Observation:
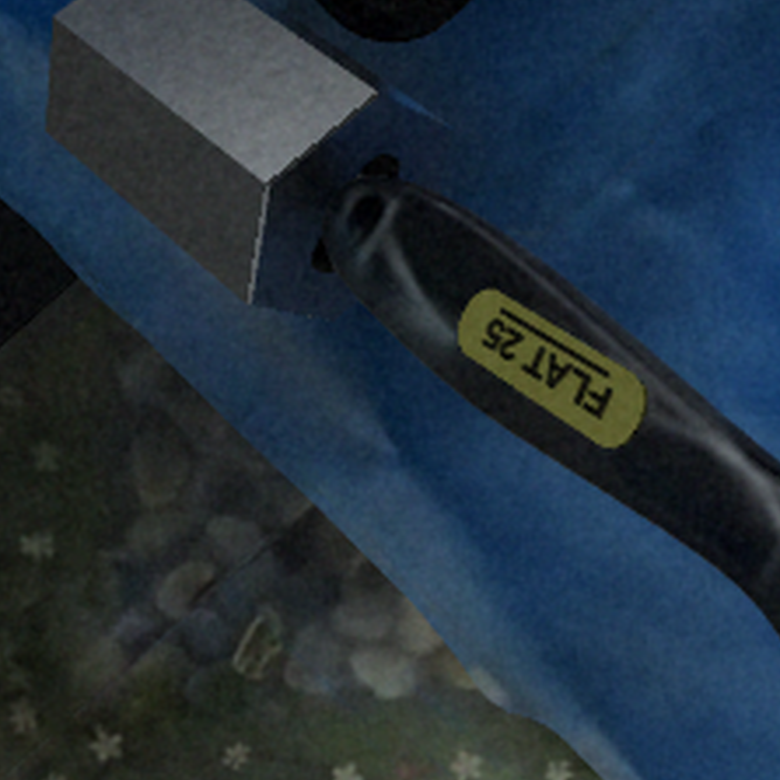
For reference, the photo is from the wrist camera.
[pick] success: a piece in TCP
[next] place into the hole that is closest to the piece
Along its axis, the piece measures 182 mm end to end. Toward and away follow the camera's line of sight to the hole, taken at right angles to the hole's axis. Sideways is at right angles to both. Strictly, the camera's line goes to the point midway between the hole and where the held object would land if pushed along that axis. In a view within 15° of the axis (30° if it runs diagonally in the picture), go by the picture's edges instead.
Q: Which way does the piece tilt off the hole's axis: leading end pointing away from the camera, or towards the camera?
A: away
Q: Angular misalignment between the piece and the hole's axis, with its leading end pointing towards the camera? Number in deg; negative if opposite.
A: -14.9
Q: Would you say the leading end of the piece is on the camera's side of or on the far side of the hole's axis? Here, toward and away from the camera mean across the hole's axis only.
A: camera's side
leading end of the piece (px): [337, 203]
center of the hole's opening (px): [356, 214]
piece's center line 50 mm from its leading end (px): [536, 354]
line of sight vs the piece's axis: 39.2°
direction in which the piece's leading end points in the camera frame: [-0.64, -0.38, 0.67]
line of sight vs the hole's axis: 55.0°
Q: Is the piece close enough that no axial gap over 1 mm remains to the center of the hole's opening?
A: yes
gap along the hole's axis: 0.1 cm
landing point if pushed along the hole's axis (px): [333, 200]
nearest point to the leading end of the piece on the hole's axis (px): [360, 217]
